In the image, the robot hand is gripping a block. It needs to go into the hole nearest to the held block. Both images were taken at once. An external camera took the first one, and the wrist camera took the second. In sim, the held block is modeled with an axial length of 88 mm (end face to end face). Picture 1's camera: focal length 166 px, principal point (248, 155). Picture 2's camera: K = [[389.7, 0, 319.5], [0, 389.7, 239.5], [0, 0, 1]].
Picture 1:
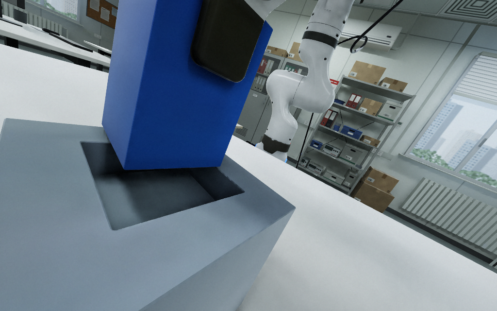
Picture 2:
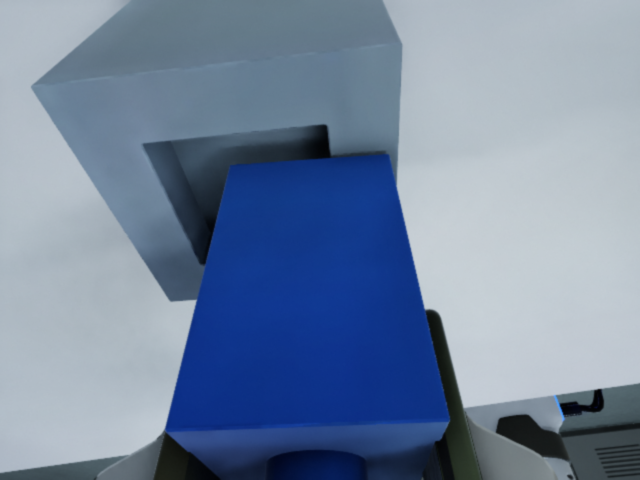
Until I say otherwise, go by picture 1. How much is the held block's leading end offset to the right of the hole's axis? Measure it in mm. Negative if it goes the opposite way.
-4.7
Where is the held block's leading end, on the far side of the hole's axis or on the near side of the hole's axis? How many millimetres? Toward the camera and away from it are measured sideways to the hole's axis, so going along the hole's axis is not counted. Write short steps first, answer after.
Picture 1: leading end at (164, 146), hole at (169, 168)
Picture 2: leading end at (315, 217), hole at (254, 206)
Let g be the gap along the axis, d the offset away from picture 1's camera, and s the offset to the right in picture 1
s ≈ -4.7 mm
In picture 1 it looks 10.8 mm out along the axis: 0.87 g + 0.49 d + 0.02 s = 10.8
In picture 2 it looks 19.3 mm across the axis (right is positive): 0.99 d - 0.16 s = 19.3
Solving: g = 2.0 mm, d = 18.7 mm
Answer: Far side, 18.7 mm
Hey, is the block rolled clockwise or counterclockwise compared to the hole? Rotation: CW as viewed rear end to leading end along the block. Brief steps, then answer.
Across its leading end, its midline runs from (110, 143) to (200, 149)
Matched to the hole, that would run from (110, 144) to (199, 148)
So it's rolled about 2° clockwise
Answer: Clockwise
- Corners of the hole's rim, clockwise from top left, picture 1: (79, 141), (191, 145), (245, 191), (112, 231)
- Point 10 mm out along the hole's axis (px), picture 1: (174, 148)
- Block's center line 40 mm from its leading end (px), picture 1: (184, 68)
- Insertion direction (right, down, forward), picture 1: [-0.37, 0.88, 0.30]
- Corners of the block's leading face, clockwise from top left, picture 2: (229, 164), (389, 153), (382, 258), (259, 265)
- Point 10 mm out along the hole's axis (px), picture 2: (250, 228)
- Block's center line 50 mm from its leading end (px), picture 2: (315, 367)
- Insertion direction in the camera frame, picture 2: [-0.01, -0.71, 0.70]
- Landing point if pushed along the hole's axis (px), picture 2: (315, 213)
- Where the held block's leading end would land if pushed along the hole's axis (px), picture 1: (163, 149)
